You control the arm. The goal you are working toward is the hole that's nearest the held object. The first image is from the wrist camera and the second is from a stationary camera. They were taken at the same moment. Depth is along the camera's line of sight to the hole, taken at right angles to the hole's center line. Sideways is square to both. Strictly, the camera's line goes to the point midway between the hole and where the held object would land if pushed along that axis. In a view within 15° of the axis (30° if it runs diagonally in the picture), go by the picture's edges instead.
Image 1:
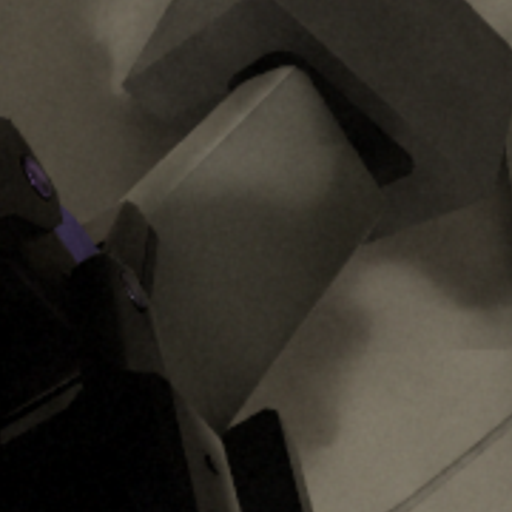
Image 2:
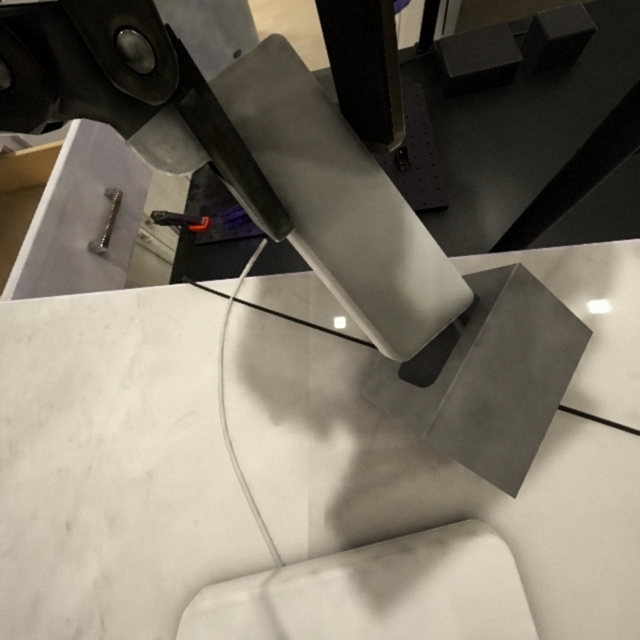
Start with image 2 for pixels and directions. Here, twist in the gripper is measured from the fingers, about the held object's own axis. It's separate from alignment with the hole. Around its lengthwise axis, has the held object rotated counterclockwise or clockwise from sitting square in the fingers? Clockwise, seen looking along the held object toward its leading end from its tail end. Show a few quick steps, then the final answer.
Across its leading end, its midline runs from (396, 361) to (463, 301)
Square in the fingers, that would run from (395, 361) to (464, 301)
So it's rolled about 2° counterclockwise
=> counterclockwise
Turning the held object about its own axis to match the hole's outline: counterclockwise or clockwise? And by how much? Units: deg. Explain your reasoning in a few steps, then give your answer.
Across its leading end, its midline runs from (396, 361) to (463, 301)
Matched to the hole, that would run from (398, 362) to (459, 302)
So it's rolled about 7° clockwise
=> counterclockwise, 7°
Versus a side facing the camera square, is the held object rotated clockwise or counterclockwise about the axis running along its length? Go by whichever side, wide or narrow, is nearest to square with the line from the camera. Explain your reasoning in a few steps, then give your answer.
Across its leading end, its midline runs from (396, 361) to (463, 301)
Square to the camera, that would run from (391, 355) to (473, 303)
So it's rolled about 22° counterclockwise
=> counterclockwise
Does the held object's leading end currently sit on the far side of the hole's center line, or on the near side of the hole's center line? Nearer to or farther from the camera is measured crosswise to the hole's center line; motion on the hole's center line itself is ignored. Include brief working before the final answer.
Image 2: leading end at (430, 331), hole at (435, 338)
Image 1: leading end at (320, 140), hole at (321, 126)
Let g be the gap along the axis, d the offset away from image 2's camera, and s the offset downward in image 2
s ≈ -0.8 mm
In image 2 it looks 3.3 mm out along the axis: 0.83 g + 0.56 d = 3.3
In image 1 it looks 0.9 mm across the axis (right is positive): -0.78 d + 0.63 s = 0.9
Solving: g = 5.2 mm, d = -1.8 mm
=> near side
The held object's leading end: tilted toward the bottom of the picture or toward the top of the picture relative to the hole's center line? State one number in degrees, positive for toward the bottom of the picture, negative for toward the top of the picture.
13
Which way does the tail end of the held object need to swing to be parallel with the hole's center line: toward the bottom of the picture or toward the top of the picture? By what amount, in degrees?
down, 13°
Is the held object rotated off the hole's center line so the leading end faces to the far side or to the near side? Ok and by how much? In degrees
near side, 8°
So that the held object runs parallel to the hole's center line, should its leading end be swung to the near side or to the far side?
far side
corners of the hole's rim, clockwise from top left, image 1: (217, 84), (285, 42), (425, 168), (352, 199)
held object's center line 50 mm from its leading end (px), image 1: (190, 289)
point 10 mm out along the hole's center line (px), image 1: (308, 159)
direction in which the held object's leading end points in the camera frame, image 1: [0.50, -0.55, 0.67]
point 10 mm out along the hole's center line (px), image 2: (418, 324)
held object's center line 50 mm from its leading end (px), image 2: (352, 232)
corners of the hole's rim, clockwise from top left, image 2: (440, 298), (485, 292), (429, 391), (394, 376)
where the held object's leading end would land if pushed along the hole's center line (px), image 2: (439, 338)
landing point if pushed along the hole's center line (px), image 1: (326, 123)
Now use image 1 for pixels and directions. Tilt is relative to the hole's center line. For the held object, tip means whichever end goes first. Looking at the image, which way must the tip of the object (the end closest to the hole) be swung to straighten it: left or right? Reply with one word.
left
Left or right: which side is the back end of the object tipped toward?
Left
